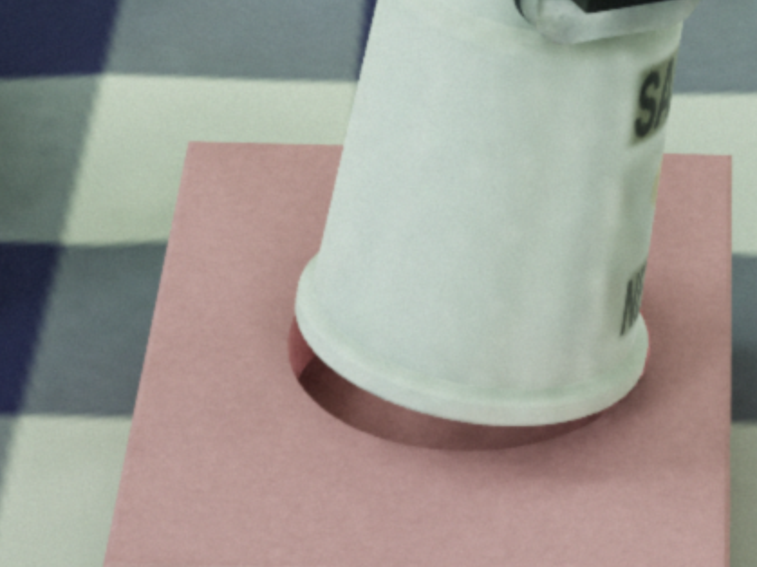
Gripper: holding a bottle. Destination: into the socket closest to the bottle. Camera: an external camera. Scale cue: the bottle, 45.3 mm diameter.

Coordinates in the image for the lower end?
(470, 334)
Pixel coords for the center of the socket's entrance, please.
(469, 340)
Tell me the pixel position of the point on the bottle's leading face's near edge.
(474, 426)
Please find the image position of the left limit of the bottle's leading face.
(294, 310)
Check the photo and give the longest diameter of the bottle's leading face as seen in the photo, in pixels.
353
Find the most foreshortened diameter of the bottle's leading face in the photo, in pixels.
174
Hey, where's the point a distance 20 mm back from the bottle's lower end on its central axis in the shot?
(495, 198)
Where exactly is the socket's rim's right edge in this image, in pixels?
(650, 339)
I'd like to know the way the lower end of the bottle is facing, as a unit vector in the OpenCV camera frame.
[-0.18, 0.86, 0.48]
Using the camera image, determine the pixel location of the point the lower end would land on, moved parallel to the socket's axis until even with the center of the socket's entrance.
(470, 372)
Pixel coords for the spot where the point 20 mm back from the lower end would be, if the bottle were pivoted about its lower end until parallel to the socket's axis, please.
(468, 205)
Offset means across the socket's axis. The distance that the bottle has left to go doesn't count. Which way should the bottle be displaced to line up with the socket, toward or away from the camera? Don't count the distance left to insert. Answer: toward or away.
away
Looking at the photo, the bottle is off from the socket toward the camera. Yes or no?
Yes
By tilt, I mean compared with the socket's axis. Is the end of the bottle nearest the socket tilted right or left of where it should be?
left
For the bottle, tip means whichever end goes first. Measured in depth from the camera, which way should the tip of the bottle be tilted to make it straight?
Away from the camera
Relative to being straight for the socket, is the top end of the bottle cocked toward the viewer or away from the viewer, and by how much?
Away from the viewer, 6°
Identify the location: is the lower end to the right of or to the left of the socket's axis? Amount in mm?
0 mm
